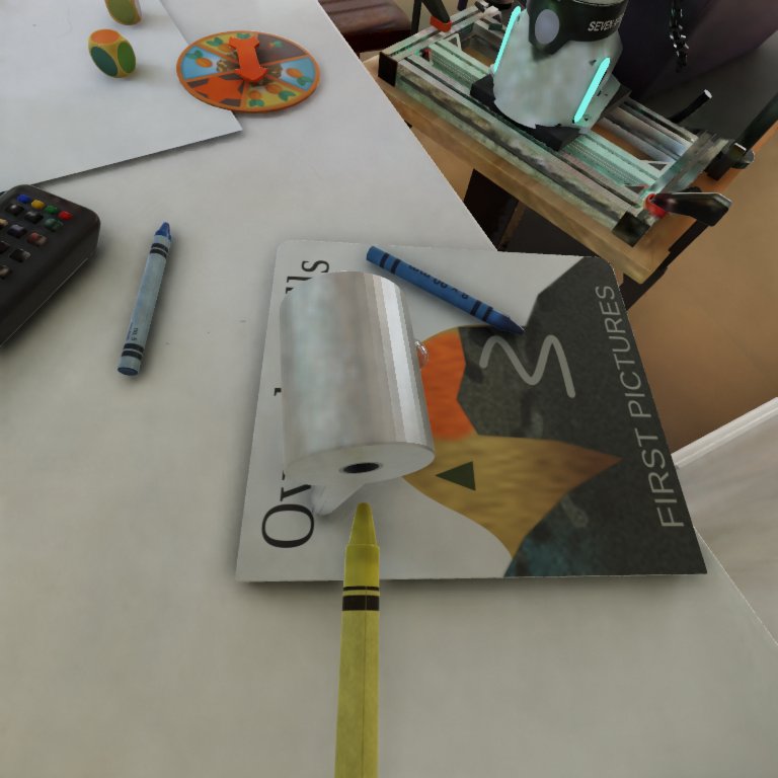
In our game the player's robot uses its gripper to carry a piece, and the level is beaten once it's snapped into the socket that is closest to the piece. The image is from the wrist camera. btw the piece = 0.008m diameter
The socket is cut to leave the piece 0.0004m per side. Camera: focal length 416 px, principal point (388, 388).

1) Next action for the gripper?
Swing the piece's tail end 8° to the right and 6° further from the camera, pivoting on its leading end. Shift the piece 4.3 mm nearer to the camera. Then slide it straight in.
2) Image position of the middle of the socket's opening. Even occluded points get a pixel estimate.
(361, 468)
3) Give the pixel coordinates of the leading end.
(363, 502)
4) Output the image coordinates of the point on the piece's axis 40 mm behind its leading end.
(358, 707)
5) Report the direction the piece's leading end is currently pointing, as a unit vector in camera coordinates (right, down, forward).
[0.00, -0.86, 0.51]
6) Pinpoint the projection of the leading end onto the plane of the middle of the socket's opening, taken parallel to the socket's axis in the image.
(360, 472)
